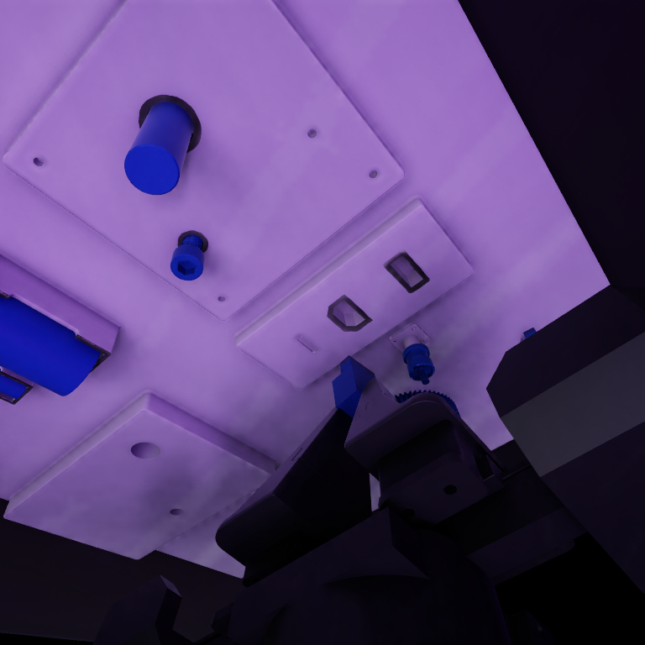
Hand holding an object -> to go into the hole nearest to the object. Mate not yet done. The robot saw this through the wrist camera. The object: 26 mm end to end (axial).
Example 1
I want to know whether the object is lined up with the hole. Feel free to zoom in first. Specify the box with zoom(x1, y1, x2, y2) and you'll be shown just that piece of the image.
zoom(280, 260, 450, 430)
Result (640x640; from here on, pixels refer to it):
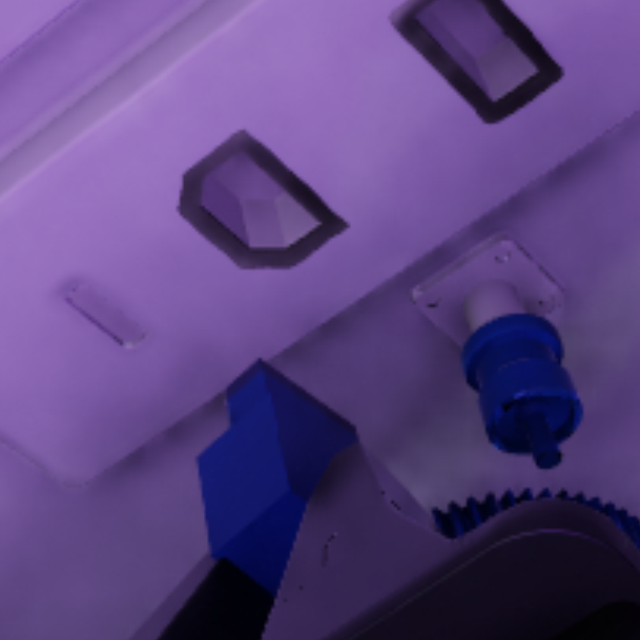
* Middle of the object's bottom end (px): [285, 412]
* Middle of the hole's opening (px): [254, 209]
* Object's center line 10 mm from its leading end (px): [297, 468]
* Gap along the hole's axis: 36.0 mm
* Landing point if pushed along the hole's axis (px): [242, 221]
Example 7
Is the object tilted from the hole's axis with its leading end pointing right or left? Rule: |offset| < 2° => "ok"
ok
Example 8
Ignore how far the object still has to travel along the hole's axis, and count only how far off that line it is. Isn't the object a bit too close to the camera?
No
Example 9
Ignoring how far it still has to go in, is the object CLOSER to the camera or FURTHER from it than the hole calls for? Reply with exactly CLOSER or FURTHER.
FURTHER
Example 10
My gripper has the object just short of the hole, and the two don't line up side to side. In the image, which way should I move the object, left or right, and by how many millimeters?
Right, 2.0 mm
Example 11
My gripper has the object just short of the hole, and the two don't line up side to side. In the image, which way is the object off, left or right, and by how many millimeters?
Left, 2.0 mm
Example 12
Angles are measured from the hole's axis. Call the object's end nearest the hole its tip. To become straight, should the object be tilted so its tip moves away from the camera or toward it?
It should be tilted so its tip moves toward the camera.
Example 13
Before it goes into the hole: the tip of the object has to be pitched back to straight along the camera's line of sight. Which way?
Toward the lens
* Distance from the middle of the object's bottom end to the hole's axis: 2.5 mm
